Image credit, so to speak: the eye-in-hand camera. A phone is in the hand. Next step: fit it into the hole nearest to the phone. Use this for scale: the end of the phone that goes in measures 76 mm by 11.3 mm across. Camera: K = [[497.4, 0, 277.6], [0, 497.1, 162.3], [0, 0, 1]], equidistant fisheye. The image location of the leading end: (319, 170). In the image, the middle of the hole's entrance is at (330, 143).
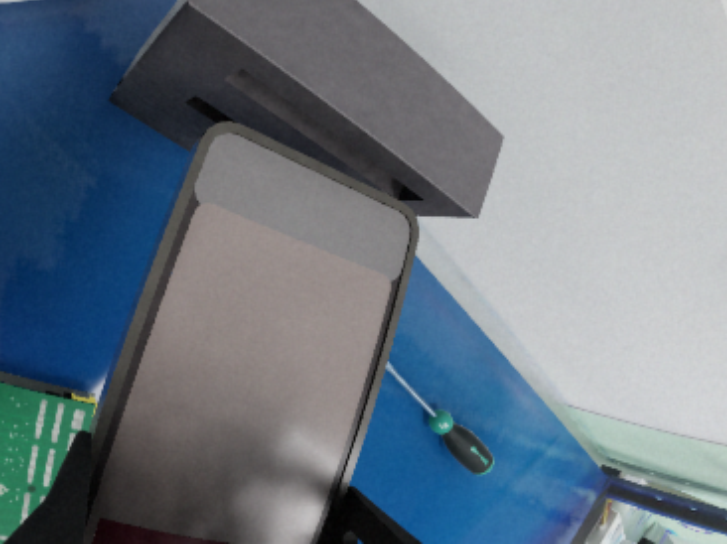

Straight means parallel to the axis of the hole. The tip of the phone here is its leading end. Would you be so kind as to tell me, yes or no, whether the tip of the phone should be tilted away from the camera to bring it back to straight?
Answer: No

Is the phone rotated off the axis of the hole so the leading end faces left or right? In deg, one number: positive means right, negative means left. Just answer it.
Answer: -8

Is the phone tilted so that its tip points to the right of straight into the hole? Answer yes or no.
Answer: no

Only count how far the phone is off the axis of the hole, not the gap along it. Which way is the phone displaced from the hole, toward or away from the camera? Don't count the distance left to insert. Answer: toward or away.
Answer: toward

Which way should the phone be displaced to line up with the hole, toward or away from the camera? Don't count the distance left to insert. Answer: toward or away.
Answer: away

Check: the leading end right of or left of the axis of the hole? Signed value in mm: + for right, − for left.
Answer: +0.4

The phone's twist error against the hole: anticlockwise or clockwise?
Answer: The twist error is anticlockwise.

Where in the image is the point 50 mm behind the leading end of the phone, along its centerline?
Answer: (270, 329)

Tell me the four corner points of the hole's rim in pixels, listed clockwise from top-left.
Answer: (223, 79), (242, 68), (424, 200), (397, 200)

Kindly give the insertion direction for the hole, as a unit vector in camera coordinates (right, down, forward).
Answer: [0.43, -0.86, 0.28]

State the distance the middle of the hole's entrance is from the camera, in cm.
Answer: 16.3 cm

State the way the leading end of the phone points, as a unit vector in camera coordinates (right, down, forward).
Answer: [0.30, -0.89, 0.35]

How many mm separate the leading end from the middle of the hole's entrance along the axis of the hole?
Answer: 12.5 mm

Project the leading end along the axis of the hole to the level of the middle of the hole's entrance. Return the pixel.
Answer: (335, 135)

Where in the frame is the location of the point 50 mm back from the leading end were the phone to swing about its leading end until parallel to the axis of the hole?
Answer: (247, 320)
